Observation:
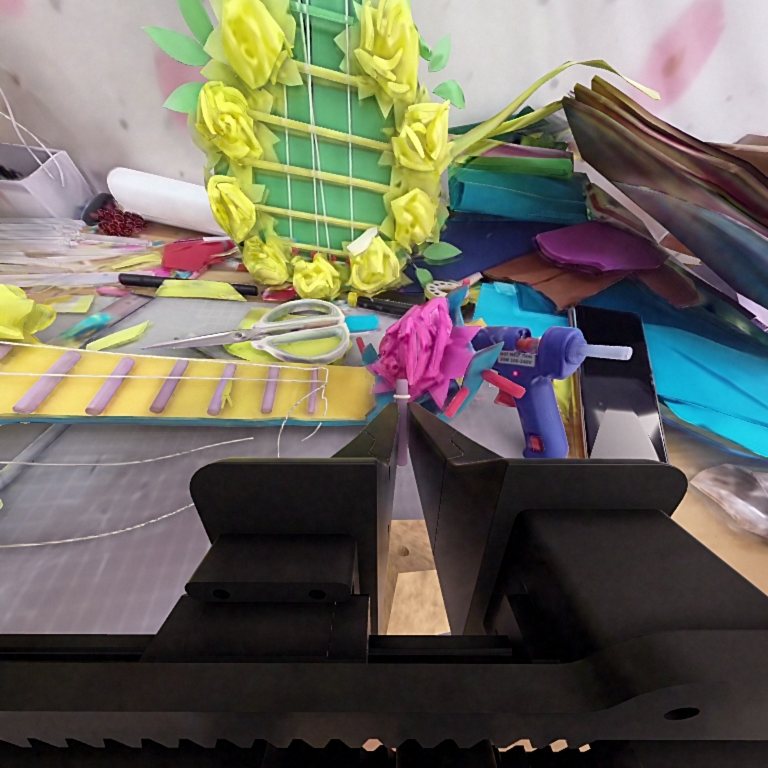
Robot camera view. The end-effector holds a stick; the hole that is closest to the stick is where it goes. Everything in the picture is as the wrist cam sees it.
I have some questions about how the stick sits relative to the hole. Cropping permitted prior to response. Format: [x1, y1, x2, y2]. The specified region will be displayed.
[300, 350, 530, 580]
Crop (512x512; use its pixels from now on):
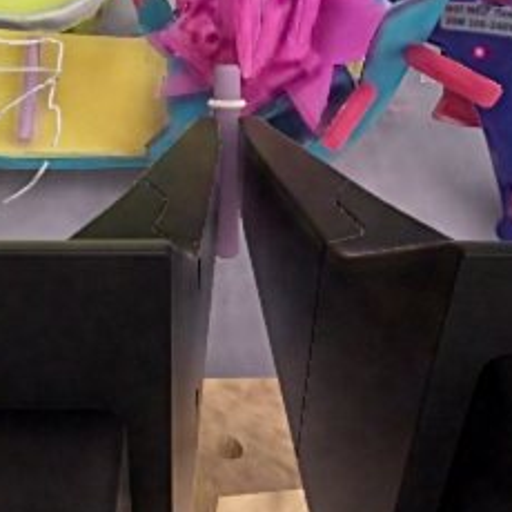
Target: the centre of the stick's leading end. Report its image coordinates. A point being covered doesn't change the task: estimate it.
[225, 255]
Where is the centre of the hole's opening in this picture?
[225, 446]
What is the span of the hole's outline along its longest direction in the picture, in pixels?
38 px
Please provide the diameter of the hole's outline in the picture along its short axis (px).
23 px
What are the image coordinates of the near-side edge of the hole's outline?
[223, 458]
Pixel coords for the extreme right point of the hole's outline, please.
[243, 451]
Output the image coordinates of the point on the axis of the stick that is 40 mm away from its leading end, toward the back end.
[227, 65]
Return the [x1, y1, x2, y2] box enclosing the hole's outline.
[207, 433, 243, 459]
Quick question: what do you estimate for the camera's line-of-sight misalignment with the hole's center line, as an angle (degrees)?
58 deg
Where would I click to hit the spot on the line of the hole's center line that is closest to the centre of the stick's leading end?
[259, 270]
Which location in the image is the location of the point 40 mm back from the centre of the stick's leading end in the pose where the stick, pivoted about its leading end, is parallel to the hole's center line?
[262, 68]
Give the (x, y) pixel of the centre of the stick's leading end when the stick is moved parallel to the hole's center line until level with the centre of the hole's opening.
[193, 420]
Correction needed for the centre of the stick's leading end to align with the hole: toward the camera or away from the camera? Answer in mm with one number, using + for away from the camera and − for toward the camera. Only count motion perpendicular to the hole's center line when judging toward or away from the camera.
-4.8
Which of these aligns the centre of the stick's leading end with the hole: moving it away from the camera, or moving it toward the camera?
toward
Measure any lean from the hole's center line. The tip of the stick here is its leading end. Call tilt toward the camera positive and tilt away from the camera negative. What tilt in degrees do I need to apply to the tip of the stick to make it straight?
+5°
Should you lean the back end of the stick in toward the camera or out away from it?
away
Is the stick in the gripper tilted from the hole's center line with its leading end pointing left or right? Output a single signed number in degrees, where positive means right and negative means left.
10
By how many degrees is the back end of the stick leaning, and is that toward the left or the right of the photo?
10°, toward the left.
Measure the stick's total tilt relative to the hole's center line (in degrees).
11 deg
